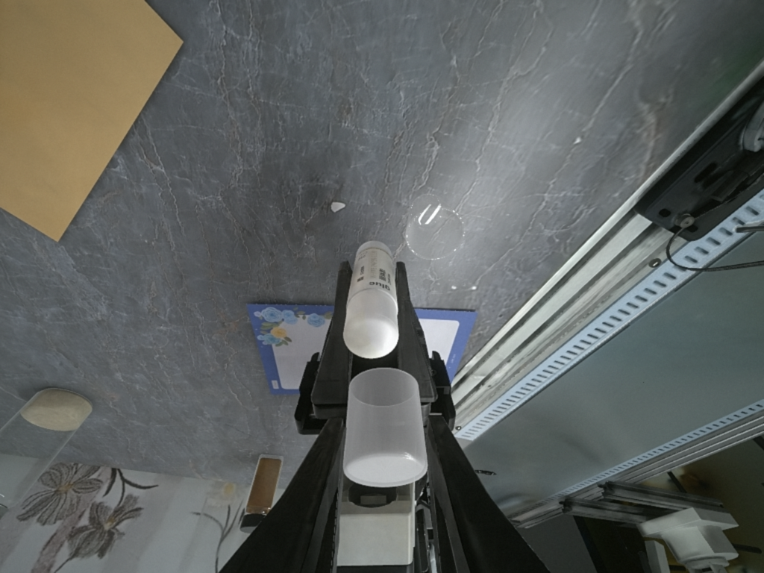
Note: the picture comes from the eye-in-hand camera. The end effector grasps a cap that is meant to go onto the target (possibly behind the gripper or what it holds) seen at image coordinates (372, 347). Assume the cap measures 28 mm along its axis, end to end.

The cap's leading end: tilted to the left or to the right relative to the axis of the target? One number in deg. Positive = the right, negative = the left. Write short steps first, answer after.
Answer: Leading end at [383, 388]
20 mm back along its center line: [384, 445]
If it were straight, that would be at [385, 444]
The difference has a component of 0.2 px to the left
At about 3.16 px/mm, that's 0.2 / 3.16 = 0.1 mm
Its back end leans asin(0.1 / 20) = 0° that way
Answer: 0

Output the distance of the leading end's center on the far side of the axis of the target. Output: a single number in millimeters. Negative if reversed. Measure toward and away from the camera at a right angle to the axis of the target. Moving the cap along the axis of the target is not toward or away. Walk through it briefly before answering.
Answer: Leading end at [383, 388], target at [372, 347]
Gap along the axis ≈ 18.0 mm
Pushed straight on, it lands at [382, 350]
Its miss has a component of 2.6 px further from the camera
Scale that way ≈ 1.58 px/mm
Offset = 2.6 / 1.58 = 1.6 mm
Answer: +1.6

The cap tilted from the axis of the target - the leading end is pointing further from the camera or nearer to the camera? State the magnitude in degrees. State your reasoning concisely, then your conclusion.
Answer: If it were straight, the cap would be seen about 57° from end-on
It's seen about 58° from end-on
Its back end leans 58 - 57 = 1° further from the camera, so its leading end points nearer to the camera
Answer: 1° nearer

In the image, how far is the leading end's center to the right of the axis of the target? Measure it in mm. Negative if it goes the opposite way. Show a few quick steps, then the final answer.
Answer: Leading end at [383, 388], target at [372, 347]
Gap along the axis ≈ 18.0 mm
Pushed straight on, it lands at [382, 350]
Its miss has a component of 10.5 px to the right
Scale that way ≈ 2.41 px/mm
Offset = 10.5 / 2.41 = 4.4 mm
Answer: +4.4

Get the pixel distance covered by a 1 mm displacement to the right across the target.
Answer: 2.4

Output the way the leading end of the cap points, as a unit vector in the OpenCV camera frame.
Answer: [-0.01, -0.62, 0.78]

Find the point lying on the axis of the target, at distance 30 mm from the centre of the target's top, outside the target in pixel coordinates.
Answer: [371, 417]

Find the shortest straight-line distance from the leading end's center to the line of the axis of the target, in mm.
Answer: 4.7
